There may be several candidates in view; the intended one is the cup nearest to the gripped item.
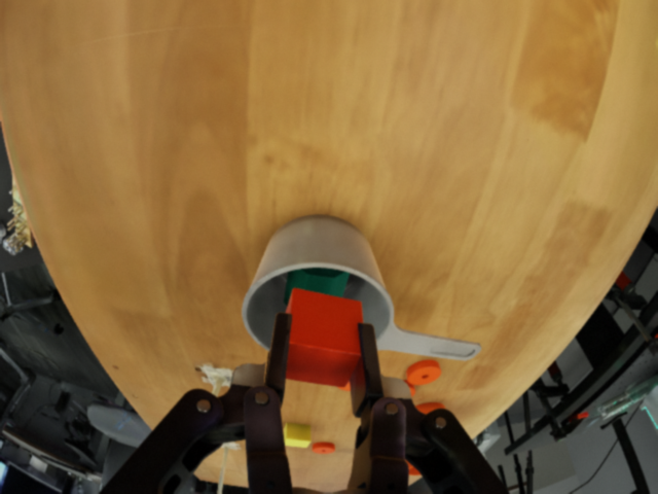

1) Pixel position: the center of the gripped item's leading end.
(320, 313)
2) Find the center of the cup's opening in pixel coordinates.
(317, 323)
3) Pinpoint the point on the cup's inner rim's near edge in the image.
(318, 267)
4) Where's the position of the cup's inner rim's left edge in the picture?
(247, 320)
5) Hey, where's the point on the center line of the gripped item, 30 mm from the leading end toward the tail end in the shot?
(319, 363)
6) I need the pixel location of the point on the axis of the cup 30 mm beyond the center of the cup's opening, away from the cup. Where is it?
(317, 367)
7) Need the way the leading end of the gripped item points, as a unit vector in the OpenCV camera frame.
[-0.01, -0.57, 0.82]
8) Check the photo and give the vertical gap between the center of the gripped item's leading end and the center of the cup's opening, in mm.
10.9 mm
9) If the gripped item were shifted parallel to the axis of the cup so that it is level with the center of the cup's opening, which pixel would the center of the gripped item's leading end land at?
(320, 297)
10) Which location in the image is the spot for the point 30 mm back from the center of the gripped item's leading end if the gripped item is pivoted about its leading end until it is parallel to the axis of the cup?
(319, 363)
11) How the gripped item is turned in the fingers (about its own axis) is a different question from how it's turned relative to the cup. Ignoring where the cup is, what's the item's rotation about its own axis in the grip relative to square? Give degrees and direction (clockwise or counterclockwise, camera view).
5.1° clockwise
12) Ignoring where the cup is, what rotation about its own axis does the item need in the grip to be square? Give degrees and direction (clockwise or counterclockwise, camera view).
5.1° counterclockwise
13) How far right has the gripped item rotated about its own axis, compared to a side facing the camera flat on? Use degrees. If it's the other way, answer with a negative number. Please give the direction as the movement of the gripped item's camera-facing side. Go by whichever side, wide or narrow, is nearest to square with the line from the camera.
14.4
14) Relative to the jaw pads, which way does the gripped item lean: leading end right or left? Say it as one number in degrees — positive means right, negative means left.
0.4
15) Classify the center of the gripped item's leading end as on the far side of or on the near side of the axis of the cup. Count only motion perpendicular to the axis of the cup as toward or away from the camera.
Near side
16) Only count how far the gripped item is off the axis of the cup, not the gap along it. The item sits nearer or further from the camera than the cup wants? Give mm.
Nearer, 20.2 mm.
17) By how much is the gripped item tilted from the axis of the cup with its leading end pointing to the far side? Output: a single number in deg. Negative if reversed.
0.6
